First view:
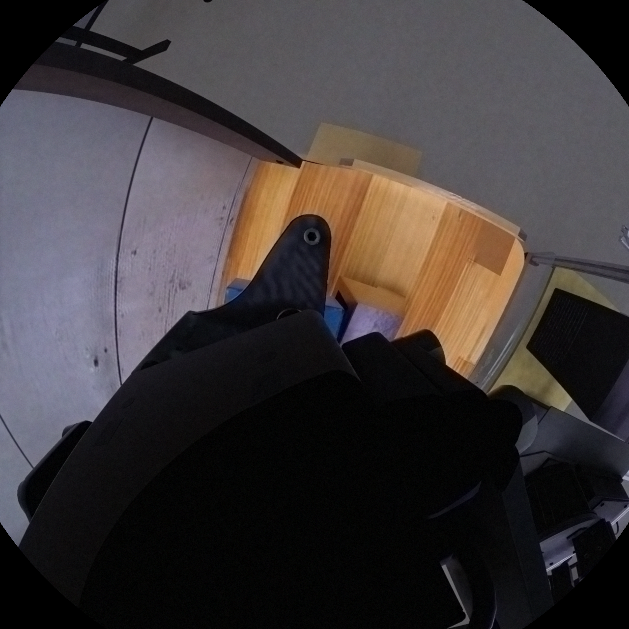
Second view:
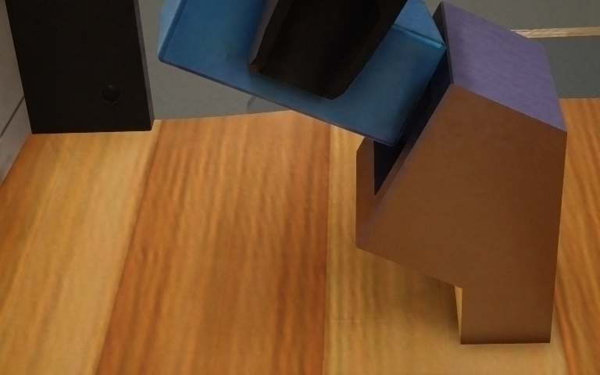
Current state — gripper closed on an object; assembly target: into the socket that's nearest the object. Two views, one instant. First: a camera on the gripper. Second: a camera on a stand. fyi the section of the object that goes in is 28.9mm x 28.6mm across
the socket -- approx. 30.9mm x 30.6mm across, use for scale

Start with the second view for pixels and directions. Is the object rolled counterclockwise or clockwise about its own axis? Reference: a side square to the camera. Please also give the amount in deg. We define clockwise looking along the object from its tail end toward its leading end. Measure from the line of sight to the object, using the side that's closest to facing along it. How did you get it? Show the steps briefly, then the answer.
Across its leading end, its midline runs from (386, 123) to (439, 23)
Square to the camera, that would run from (390, 129) to (434, 19)
So it's rolled about 18° clockwise
=> 18° clockwise
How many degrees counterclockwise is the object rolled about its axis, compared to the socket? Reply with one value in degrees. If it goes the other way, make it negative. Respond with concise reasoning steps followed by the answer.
Across its leading end, its midline runs from (386, 123) to (439, 23)
Matched to the socket, that would run from (385, 120) to (440, 26)
So it's rolled about 7° counterclockwise
=> 7
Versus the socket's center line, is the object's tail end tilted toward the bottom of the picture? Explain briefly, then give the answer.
Leading end at (412, 74)
30 mm back along its center line: (301, 31)
If it were straight, that would be at (300, 27)
The difference has a component of 3.8 px toward the bottom of the picture
At about 4.21 px/mm, that's 3.8 / 4.21 = 0.9 mm
Its tail end leans asin(0.9 / 30) = 2° that way, so its leading end points toward the top of the picture
=> Yes
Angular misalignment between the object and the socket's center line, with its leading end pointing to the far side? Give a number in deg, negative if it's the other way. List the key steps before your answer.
If it were straight, the object would be seen about 76° from end-on
It's seen about 71° from end-on
Its tail end leans 76 - 71 = 5° to the near side, so its leading end points to the far side
=> 5
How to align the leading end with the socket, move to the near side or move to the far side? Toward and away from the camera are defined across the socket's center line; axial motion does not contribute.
Far side
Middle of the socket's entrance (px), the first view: (334, 320)
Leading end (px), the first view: (333, 326)
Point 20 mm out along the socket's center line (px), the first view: (303, 311)
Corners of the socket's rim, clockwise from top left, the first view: (338, 289), (348, 307), (328, 353), (322, 329)
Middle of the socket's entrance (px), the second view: (401, 116)
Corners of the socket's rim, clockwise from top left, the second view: (426, 39), (432, 98), (374, 197), (373, 133)
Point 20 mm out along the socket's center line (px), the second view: (328, 86)
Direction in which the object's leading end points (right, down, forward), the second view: [0.91, 0.32, 0.27]
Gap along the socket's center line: 2.7 mm
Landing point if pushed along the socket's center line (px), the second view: (422, 78)
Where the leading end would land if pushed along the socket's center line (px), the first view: (337, 327)
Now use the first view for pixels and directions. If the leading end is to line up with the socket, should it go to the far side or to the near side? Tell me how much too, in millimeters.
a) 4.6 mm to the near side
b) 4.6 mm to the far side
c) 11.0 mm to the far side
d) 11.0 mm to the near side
c
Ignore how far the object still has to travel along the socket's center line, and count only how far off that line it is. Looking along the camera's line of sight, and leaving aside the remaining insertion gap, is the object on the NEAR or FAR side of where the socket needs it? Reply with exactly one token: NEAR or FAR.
NEAR
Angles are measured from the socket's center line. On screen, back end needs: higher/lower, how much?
Higher, 5°
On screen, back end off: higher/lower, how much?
Lower, 5°
